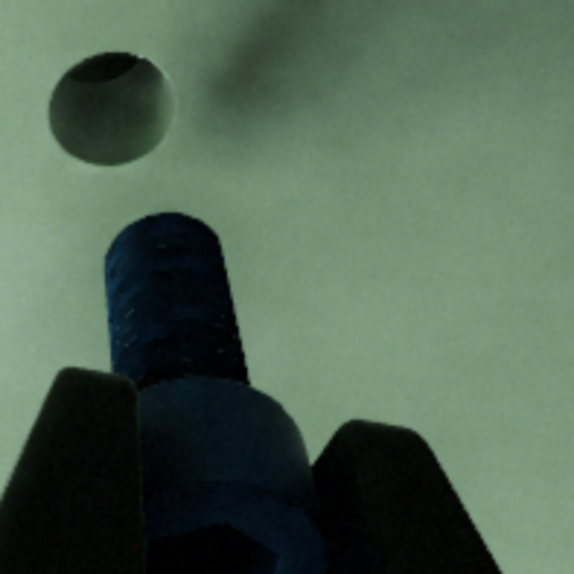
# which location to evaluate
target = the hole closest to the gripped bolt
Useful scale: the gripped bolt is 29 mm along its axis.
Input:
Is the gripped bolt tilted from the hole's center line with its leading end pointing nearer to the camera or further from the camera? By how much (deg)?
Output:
0°

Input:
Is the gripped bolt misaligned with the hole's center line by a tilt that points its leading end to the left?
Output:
No

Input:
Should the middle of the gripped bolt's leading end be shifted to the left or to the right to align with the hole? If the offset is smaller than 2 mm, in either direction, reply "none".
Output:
none

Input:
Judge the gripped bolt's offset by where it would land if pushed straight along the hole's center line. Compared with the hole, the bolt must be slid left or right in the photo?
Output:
Left

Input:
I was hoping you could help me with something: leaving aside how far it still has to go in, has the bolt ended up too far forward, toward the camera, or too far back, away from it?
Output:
back

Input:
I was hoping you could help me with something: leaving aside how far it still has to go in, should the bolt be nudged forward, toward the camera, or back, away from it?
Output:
forward
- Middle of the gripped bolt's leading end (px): (163, 258)
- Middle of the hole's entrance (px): (113, 110)
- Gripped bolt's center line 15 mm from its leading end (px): (181, 403)
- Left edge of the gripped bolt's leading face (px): (103, 272)
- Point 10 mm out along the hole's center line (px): (129, 178)
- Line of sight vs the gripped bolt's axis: 34°
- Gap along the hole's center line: 10 mm
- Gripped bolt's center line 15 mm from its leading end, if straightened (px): (198, 398)
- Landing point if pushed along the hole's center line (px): (145, 186)
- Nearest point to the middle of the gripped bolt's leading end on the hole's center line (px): (128, 177)
